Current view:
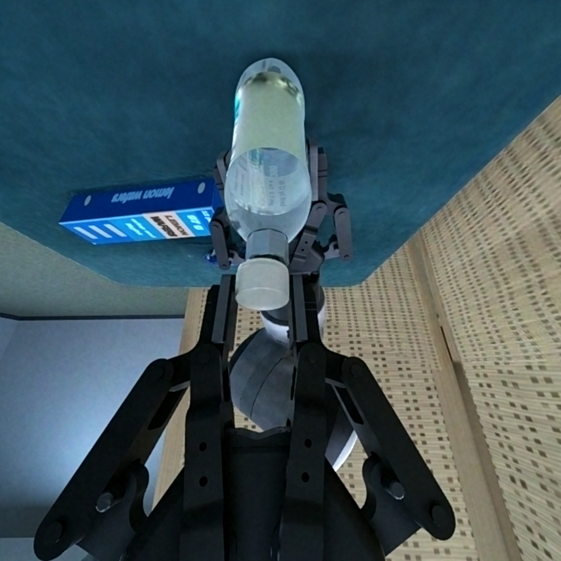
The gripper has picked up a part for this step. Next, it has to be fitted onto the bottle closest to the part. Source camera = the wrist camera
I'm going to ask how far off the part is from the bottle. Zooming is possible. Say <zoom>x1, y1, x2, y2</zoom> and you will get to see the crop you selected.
<zoom>210, 230, 310, 330</zoom>
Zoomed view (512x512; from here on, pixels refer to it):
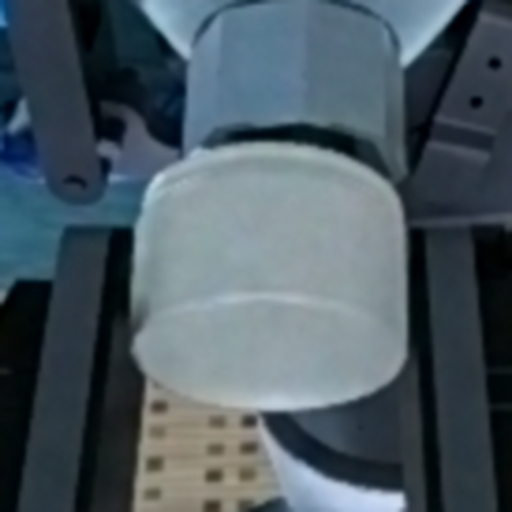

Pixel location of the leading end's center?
(274, 214)

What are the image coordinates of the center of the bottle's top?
(295, 171)

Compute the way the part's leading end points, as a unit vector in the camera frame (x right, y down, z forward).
[-0.01, -0.87, 0.48]

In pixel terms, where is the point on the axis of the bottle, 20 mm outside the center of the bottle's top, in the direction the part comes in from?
(292, 336)

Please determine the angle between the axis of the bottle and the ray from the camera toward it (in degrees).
63°

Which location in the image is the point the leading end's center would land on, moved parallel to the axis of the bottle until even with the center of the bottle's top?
(274, 185)

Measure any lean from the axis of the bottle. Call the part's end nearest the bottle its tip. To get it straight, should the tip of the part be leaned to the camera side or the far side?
Lean it 6° to the camera side.

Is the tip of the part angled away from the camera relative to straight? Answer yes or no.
yes

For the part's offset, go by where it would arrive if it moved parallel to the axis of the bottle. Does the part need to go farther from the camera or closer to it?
Closer to the camera, by 4 mm.

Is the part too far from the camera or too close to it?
Too far from the camera, by 4 mm.
